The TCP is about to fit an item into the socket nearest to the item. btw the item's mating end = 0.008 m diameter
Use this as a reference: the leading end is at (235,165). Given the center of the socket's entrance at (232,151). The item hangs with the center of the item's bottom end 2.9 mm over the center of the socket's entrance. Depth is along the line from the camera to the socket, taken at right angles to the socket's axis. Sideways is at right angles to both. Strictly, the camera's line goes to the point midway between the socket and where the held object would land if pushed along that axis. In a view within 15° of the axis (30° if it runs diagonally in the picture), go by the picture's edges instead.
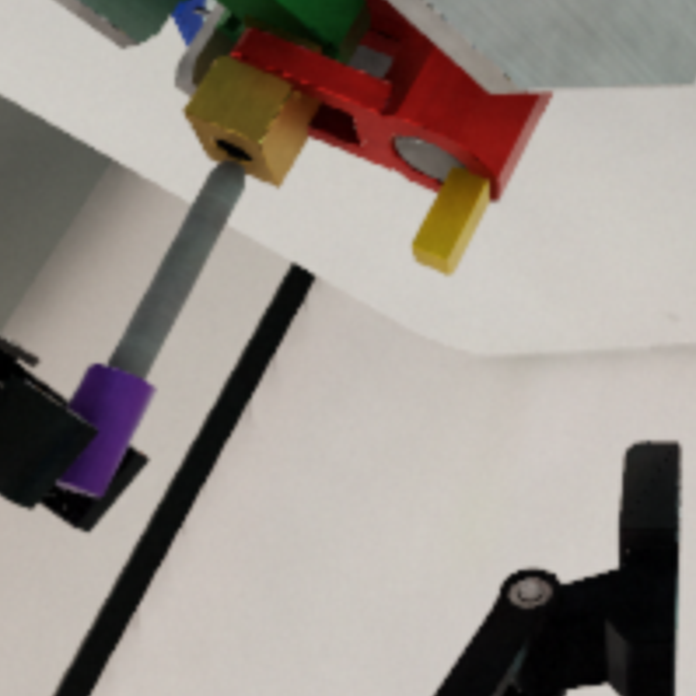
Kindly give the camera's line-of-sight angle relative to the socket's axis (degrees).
72
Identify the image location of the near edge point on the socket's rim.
(235,145)
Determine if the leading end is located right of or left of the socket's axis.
right
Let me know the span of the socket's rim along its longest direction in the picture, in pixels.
42
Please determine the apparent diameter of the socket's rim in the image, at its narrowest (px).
12
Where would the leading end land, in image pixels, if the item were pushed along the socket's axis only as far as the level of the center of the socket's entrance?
(241,154)
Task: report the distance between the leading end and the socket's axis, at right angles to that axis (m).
0.002
